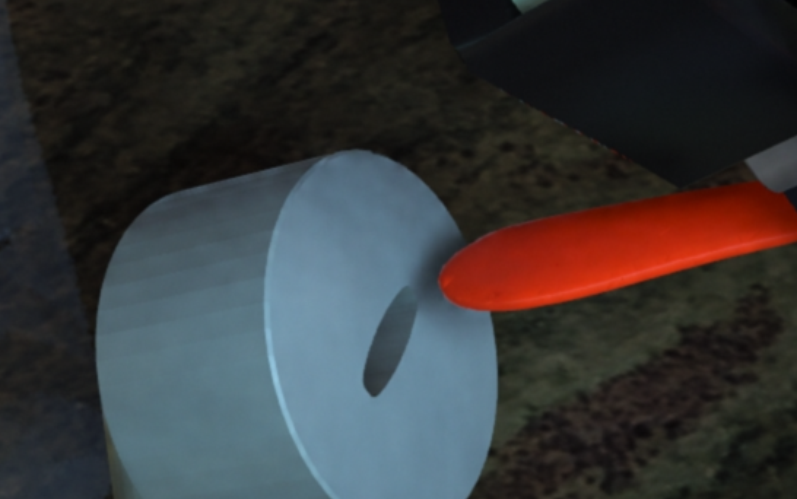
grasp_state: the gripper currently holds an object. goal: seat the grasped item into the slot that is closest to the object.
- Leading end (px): (438, 281)
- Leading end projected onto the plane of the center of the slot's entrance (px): (402, 288)

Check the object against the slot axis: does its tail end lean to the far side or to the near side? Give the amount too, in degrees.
Far side, 18°

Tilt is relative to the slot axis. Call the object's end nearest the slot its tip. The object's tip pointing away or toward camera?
toward
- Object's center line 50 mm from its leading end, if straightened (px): (712, 226)
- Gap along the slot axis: 0.7 cm
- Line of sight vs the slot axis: 55°
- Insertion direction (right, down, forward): [-0.79, 0.17, 0.59]

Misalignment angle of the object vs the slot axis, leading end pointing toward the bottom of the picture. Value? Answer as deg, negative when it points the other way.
0

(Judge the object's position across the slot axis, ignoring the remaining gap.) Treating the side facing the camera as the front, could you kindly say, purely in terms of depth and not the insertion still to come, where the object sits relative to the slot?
Behind it

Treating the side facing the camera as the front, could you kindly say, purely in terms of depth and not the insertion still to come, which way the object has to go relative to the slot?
Toward the front
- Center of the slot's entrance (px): (390, 340)
